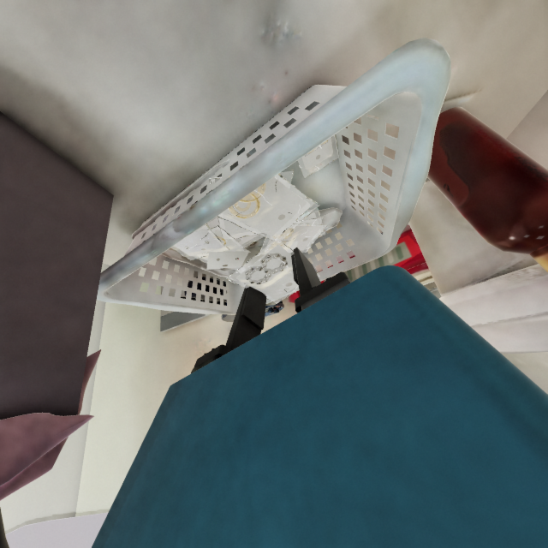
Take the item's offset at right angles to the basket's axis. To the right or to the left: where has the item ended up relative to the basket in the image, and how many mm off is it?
To the right, 2.5 mm
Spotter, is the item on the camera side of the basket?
Yes
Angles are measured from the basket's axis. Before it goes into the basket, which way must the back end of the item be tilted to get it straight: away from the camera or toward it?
The back end must be tilted 17° away from the camera.
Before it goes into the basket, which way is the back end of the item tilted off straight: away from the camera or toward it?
The back end is tilted 17° toward the camera.
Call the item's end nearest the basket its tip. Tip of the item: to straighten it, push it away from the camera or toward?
Toward
